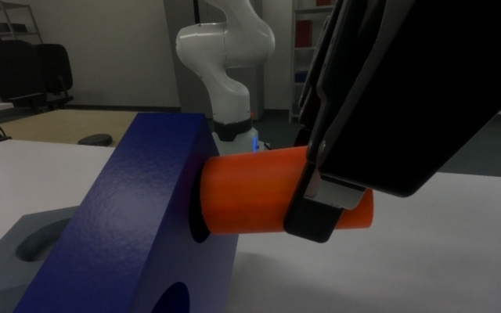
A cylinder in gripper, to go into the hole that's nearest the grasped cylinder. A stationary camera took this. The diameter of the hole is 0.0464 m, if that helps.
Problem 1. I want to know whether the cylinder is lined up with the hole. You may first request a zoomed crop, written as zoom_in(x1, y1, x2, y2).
zoom_in(140, 100, 330, 290)
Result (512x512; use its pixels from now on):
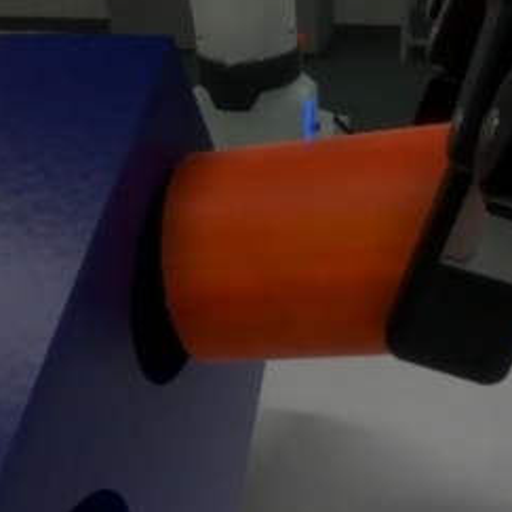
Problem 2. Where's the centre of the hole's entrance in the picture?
(179, 271)
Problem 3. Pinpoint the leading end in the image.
(203, 255)
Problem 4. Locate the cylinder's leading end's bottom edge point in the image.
(207, 362)
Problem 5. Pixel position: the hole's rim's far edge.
(212, 272)
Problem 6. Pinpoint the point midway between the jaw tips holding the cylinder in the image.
(427, 291)
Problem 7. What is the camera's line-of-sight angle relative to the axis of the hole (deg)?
69 degrees
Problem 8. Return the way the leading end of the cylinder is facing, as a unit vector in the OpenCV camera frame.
[-0.97, 0.11, 0.20]
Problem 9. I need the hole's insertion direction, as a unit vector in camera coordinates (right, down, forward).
[-0.98, -0.05, 0.20]
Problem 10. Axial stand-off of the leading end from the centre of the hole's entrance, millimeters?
4 mm
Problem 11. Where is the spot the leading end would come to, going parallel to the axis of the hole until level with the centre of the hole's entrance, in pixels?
(186, 253)
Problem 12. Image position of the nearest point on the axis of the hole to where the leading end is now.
(196, 272)
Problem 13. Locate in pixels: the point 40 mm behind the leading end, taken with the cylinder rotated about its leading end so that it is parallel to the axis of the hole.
(386, 270)
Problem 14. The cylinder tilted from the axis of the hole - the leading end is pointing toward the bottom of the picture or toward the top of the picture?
Down
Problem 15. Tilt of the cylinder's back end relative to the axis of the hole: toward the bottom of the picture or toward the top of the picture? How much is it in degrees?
Up, 9 degrees
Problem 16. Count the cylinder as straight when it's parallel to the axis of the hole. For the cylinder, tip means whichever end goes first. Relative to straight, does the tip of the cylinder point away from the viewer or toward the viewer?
away
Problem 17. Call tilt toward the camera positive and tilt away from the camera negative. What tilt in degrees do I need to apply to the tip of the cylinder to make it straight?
+2°
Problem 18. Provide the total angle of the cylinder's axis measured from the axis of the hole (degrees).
9 degrees
